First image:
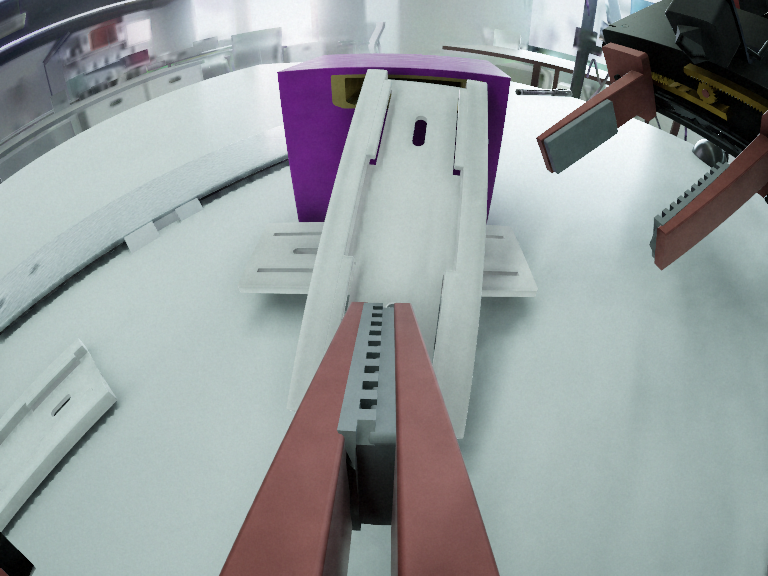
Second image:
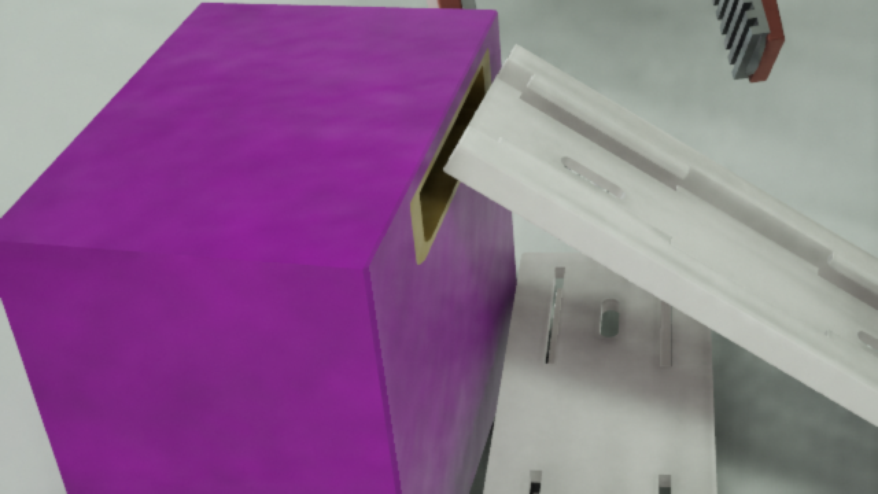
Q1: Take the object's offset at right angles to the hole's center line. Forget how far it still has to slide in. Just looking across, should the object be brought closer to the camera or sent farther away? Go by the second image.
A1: closer

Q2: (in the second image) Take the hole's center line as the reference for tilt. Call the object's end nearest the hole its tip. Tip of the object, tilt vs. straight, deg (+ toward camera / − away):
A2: 14°

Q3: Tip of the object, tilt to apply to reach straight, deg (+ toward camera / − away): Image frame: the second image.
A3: -14°

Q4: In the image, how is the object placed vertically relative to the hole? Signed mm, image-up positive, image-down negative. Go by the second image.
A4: +8 mm

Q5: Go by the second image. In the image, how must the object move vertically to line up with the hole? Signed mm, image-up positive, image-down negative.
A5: -8 mm

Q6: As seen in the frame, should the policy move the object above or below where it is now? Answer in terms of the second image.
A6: Below

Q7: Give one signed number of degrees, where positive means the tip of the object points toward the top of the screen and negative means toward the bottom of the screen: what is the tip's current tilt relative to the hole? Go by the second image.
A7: 28

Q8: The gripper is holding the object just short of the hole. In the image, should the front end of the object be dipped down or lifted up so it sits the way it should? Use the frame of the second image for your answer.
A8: down

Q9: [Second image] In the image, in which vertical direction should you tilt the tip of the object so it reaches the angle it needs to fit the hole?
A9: Down
